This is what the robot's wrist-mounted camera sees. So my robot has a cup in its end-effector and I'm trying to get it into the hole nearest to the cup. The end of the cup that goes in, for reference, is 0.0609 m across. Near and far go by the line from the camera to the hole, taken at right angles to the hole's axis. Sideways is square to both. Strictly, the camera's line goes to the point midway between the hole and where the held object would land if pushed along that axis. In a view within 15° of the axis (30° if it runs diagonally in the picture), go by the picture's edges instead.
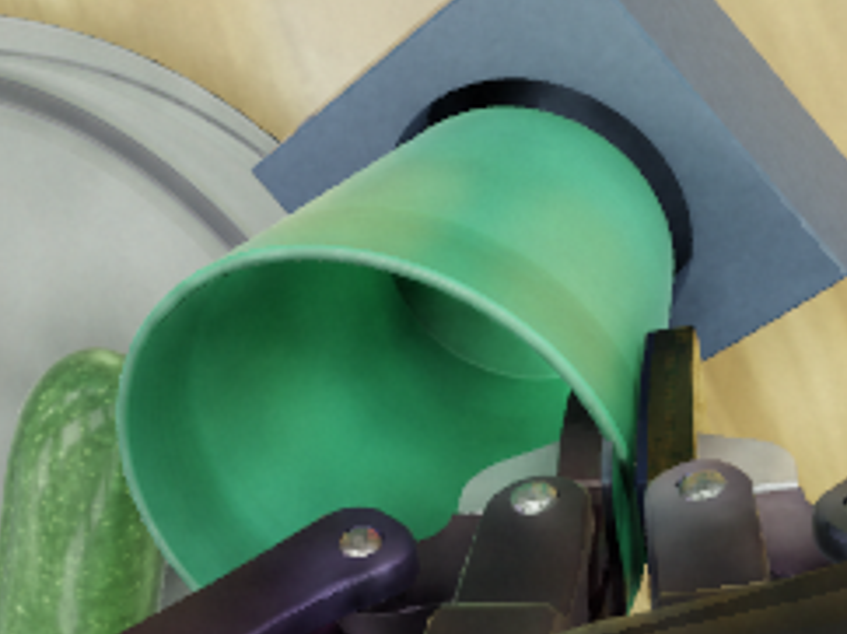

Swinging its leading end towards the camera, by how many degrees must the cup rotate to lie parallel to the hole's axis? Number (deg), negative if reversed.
7

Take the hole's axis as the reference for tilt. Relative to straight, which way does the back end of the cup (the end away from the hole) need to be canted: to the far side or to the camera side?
Far side
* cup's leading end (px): (522, 249)
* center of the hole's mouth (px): (533, 226)
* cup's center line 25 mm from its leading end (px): (485, 308)
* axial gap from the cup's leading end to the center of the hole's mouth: 8 mm
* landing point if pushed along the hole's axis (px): (534, 229)
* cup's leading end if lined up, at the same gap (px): (521, 246)
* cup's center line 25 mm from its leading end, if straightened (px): (478, 321)
